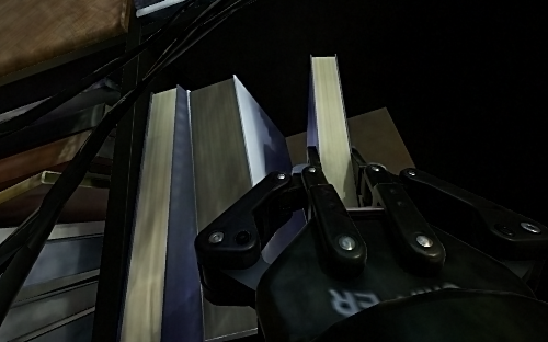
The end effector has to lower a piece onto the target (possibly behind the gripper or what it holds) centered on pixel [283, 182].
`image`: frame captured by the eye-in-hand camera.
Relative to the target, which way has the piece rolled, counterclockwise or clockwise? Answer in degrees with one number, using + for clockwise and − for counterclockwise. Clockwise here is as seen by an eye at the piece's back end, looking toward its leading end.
6
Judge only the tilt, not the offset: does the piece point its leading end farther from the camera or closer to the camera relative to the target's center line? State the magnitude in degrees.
7° closer
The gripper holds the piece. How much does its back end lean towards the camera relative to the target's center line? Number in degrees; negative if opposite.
-7
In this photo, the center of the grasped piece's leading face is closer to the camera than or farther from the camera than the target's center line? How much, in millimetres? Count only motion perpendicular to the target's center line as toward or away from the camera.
Unclear from this view: somewhere between 33.0 mm closer and 3.0 mm closer. I'd look again from closer, or from another side.
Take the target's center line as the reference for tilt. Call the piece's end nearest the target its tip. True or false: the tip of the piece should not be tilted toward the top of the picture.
True
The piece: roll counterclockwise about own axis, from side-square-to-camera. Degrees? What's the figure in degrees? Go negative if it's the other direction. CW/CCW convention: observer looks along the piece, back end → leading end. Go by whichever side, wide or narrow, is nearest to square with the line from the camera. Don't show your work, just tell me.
-13
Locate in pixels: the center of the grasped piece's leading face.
[311, 173]
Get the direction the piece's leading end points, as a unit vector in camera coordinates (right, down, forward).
[-1.00, 0.03, 0.02]
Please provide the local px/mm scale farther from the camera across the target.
0.2
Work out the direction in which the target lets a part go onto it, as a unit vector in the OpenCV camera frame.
[-0.95, 0.30, 0.07]
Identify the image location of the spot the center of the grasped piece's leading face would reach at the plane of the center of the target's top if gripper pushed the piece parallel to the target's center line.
[280, 182]
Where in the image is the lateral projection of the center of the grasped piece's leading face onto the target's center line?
[312, 174]
